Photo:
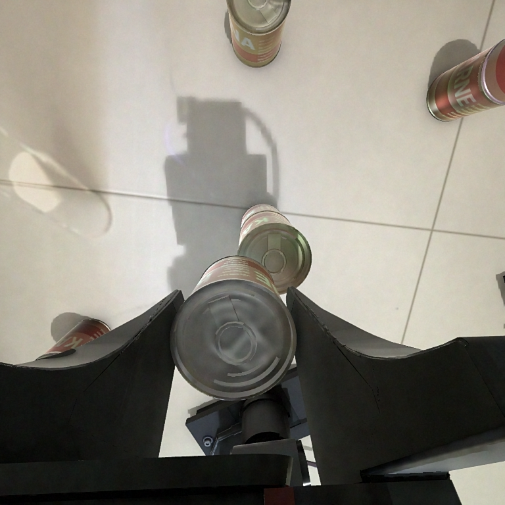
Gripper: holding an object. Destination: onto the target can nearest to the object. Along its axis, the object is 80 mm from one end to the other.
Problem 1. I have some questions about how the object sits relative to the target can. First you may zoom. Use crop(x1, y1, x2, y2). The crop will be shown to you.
crop(100, 140, 370, 410)
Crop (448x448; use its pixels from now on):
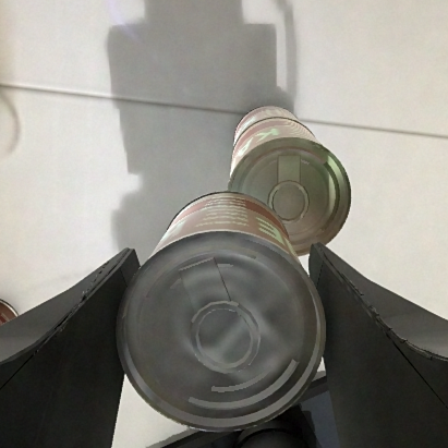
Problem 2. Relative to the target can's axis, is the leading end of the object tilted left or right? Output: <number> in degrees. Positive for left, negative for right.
1
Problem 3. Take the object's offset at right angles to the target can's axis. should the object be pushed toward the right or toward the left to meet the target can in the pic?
toward the right
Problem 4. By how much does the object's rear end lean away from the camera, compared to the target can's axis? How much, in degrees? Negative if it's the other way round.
-7
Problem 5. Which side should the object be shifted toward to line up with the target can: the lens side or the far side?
the lens side
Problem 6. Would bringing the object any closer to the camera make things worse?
No
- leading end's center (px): x=226, y=254
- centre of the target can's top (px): x=289, y=199
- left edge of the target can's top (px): x=226, y=205
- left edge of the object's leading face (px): x=162, y=260
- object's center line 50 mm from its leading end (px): x=223, y=294
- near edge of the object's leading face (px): x=220, y=190
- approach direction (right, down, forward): [-0.02, -0.24, 0.97]
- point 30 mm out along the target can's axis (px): x=296, y=221
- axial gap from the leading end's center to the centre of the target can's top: 10 mm
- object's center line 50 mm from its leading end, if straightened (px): x=221, y=313
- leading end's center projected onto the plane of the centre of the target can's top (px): x=227, y=245
